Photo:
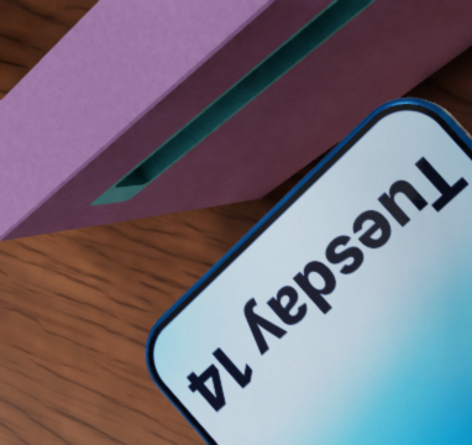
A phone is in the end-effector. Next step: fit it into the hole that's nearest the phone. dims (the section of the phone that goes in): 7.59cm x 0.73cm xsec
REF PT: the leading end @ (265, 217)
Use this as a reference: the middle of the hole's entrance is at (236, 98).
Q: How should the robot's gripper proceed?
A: Swing the phone's rear end 12° left and 2° closer to the camera, pivoting on its leading end. Roll it 11° counterclockwise, as seen from its rear end. Move the phone 6.7 mm right and 31.0 mm farther from the camera. Then push it straight in.
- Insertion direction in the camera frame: [-0.49, -0.86, 0.10]
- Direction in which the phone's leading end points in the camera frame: [-0.67, -0.74, 0.04]
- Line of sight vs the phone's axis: 81°
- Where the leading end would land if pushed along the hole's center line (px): (179, 62)
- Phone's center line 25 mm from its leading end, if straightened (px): (331, 336)
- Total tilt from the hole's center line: 13°
